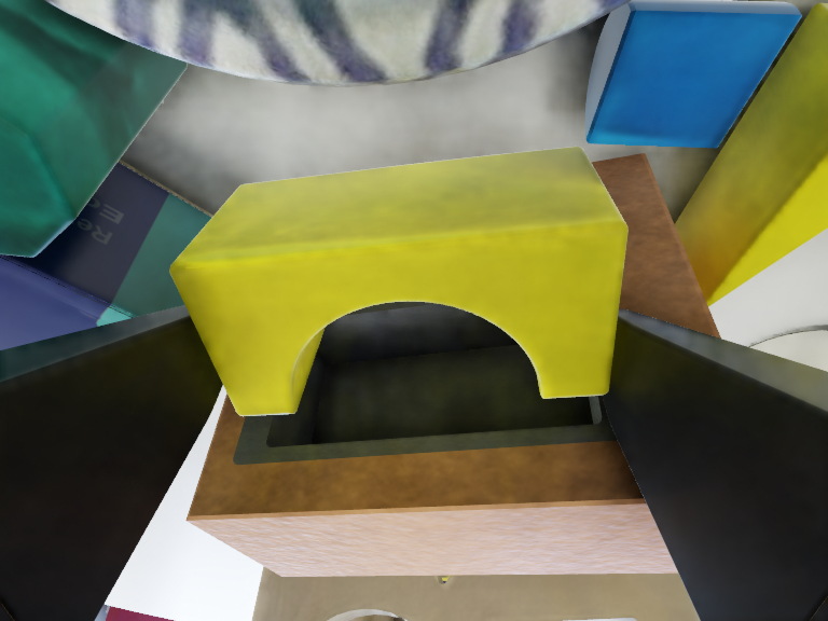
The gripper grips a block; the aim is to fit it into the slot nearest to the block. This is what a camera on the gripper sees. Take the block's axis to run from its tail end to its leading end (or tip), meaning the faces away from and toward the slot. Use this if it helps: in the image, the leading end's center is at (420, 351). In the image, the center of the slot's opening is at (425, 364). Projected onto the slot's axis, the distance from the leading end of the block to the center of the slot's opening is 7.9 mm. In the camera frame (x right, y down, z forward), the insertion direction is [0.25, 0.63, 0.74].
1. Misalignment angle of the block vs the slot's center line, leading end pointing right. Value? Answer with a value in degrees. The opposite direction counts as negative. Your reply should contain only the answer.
-10
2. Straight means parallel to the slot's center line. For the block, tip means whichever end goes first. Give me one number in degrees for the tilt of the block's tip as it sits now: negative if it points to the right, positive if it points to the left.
+10°
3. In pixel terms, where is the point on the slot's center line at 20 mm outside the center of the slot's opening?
(398, 299)
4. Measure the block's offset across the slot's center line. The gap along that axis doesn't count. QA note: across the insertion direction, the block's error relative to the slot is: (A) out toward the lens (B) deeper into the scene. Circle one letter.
A
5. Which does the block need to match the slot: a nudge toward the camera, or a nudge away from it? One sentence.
It needs a nudge away from the camera.
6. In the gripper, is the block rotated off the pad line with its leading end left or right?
right
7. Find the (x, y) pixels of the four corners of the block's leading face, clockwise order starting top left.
(282, 315), (574, 292), (611, 400), (237, 420)
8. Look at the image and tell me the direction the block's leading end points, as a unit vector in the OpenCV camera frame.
[0.13, 0.80, 0.58]
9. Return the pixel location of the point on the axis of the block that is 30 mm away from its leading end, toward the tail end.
(395, 199)
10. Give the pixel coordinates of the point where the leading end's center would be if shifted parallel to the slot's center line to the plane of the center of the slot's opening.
(430, 374)
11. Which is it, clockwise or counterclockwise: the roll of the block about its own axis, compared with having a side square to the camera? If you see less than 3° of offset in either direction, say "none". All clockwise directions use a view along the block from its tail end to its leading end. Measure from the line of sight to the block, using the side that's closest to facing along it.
clockwise
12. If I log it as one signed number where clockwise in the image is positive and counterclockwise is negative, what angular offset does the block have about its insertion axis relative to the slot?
-2°
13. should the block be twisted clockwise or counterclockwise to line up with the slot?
clockwise
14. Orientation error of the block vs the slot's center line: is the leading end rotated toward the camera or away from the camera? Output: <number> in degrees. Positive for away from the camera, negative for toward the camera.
-11
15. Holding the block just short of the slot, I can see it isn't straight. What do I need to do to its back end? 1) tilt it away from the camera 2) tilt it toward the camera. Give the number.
2
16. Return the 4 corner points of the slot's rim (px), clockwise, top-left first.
(296, 321), (576, 286), (605, 424), (265, 447)
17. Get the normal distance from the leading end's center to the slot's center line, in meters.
0.0026 m
